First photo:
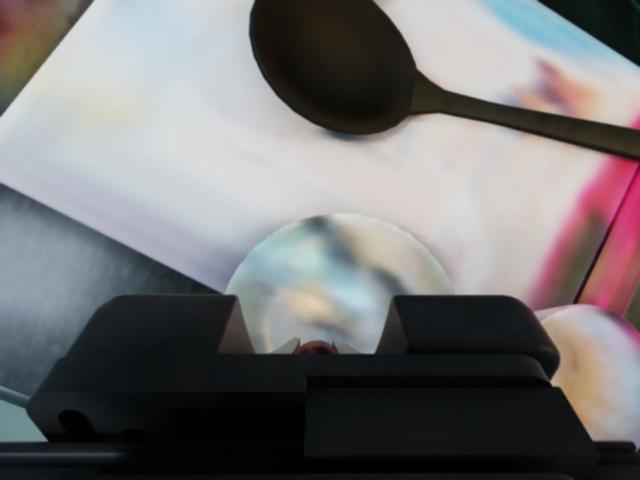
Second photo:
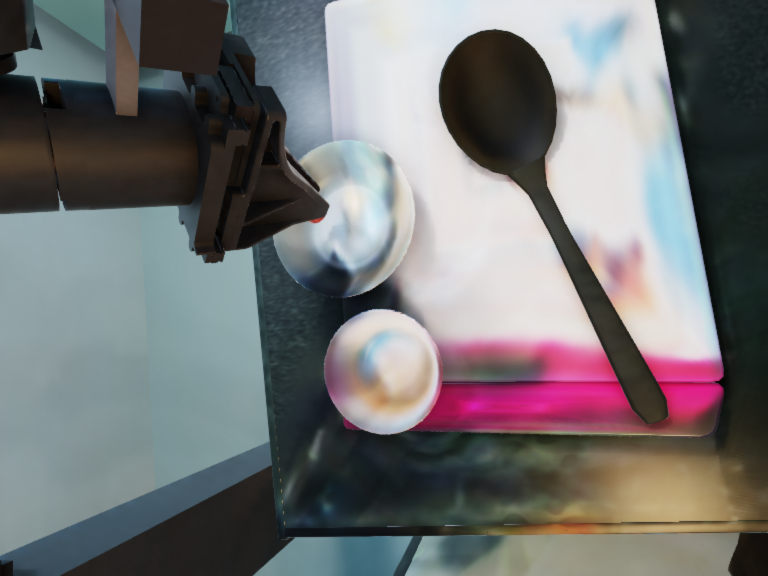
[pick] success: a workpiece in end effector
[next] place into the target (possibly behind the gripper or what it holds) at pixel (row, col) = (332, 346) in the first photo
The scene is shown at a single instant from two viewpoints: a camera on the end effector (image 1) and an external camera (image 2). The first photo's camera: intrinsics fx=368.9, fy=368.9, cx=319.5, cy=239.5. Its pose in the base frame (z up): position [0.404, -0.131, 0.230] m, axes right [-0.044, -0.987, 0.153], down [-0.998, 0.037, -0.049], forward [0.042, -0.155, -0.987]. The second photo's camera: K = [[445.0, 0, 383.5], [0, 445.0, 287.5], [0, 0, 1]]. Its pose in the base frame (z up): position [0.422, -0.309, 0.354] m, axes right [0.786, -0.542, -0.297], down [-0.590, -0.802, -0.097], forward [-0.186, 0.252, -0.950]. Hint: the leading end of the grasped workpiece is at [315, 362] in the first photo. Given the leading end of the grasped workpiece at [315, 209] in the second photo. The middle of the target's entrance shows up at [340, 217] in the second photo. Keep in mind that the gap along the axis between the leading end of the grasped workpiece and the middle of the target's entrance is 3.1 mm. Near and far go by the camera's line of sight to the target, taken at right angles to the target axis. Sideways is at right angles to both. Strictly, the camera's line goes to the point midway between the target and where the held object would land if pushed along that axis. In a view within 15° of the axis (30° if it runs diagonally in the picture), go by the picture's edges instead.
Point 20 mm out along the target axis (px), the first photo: [357, 342]
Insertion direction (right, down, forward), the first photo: [-0.15, 0.05, 0.99]
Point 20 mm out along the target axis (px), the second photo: [328, 210]
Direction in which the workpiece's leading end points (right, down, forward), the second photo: [0.37, 0.06, 0.93]
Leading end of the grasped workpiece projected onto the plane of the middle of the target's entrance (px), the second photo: [317, 210]
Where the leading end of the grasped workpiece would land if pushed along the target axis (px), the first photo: [314, 360]
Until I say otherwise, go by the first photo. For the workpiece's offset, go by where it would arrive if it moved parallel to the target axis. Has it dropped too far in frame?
Yes
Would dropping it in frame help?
No
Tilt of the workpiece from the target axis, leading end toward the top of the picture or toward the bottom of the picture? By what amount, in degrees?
5° up
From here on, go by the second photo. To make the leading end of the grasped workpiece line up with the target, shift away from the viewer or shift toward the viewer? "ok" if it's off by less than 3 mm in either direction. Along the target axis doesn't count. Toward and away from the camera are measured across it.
Toward
